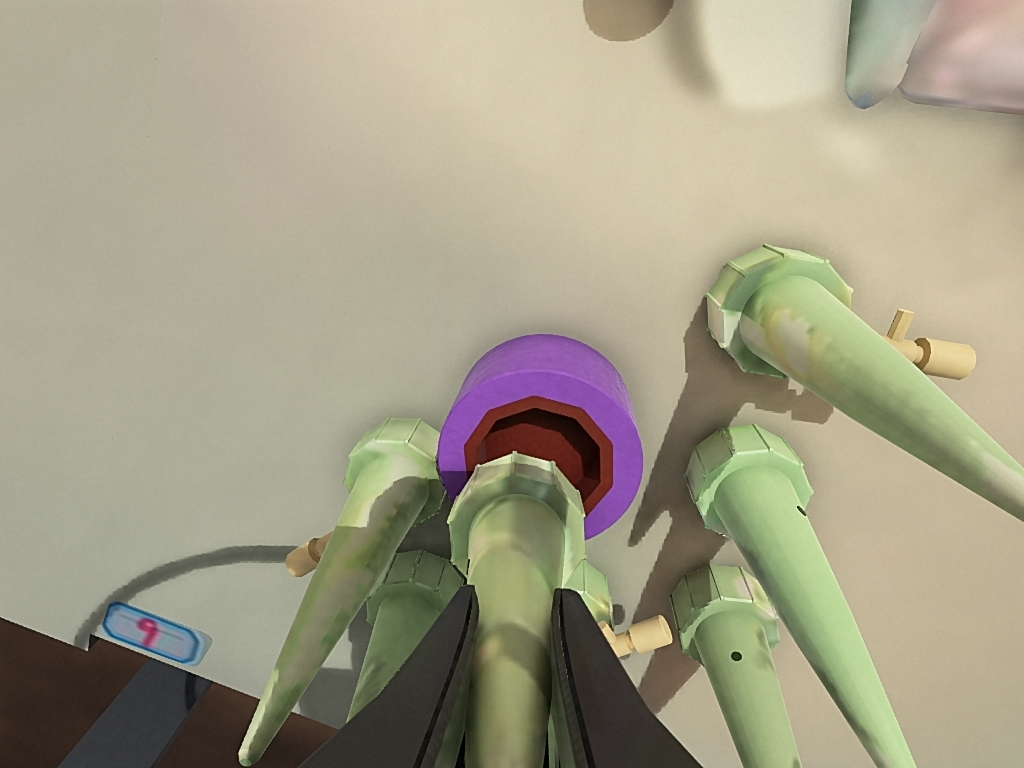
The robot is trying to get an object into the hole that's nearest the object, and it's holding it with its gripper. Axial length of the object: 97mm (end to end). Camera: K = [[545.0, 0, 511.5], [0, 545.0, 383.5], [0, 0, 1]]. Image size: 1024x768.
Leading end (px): (518, 512)
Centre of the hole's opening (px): (538, 466)
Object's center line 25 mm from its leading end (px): (516, 560)
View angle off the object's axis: 22°
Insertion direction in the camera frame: [0.10, -0.38, 0.92]
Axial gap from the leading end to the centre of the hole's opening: 8.8 mm
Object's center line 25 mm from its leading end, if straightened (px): (508, 584)
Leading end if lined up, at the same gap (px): (536, 484)
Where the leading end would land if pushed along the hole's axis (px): (521, 493)

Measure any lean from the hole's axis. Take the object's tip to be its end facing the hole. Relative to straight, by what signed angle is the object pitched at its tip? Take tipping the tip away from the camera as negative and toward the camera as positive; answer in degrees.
-14°

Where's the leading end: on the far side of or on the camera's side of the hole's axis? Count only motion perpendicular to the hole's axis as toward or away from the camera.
Far side

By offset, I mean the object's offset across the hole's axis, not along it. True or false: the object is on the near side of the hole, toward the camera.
False
